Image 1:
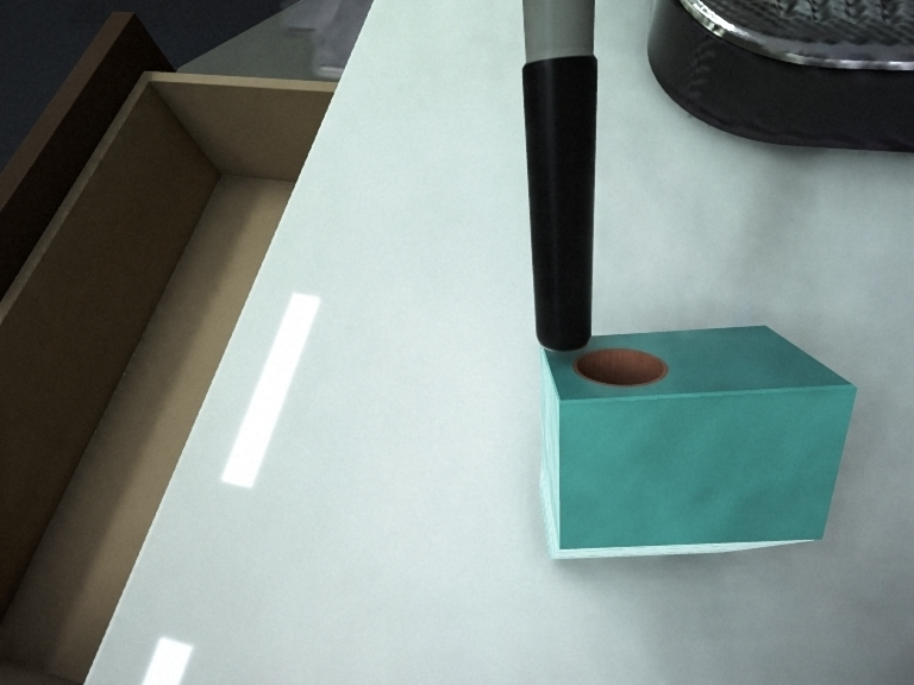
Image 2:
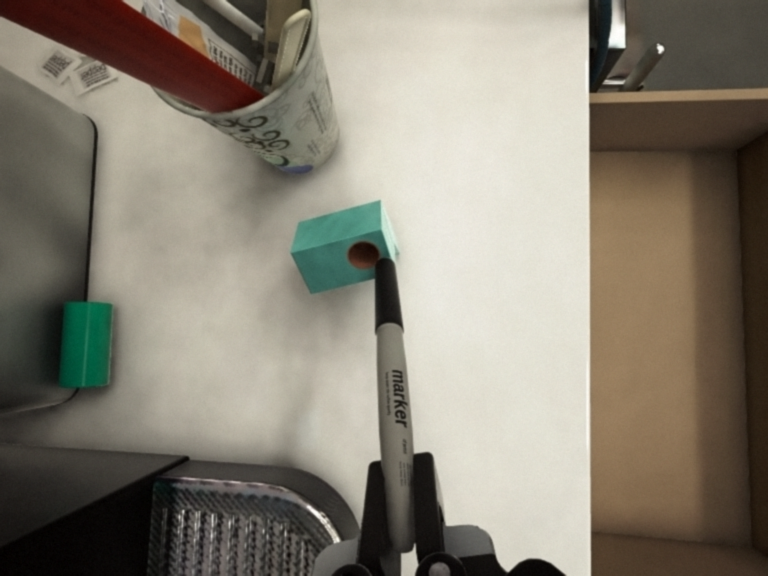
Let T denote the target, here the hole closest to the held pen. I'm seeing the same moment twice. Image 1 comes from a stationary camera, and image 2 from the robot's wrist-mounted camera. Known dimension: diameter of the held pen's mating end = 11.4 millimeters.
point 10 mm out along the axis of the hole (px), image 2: (363, 266)
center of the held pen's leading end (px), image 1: (563, 347)
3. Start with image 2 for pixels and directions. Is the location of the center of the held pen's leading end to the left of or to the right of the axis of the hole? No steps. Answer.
right
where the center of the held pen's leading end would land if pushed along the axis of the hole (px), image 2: (384, 262)
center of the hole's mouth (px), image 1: (619, 366)
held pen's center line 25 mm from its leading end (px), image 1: (561, 223)
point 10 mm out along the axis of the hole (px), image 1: (621, 317)
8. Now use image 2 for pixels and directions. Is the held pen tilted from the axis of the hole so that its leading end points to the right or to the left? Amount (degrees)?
1° left
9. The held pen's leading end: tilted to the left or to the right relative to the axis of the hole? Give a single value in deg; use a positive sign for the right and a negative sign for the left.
-1
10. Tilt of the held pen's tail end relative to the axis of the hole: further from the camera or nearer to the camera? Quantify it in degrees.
1° further
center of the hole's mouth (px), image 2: (363, 255)
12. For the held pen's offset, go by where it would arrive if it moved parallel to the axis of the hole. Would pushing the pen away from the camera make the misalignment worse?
Yes
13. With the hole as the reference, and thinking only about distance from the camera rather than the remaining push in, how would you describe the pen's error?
Further from the camera than the target
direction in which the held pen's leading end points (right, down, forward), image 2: [-0.04, -0.62, 0.79]
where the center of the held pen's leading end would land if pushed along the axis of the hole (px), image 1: (563, 354)
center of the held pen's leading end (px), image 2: (385, 263)
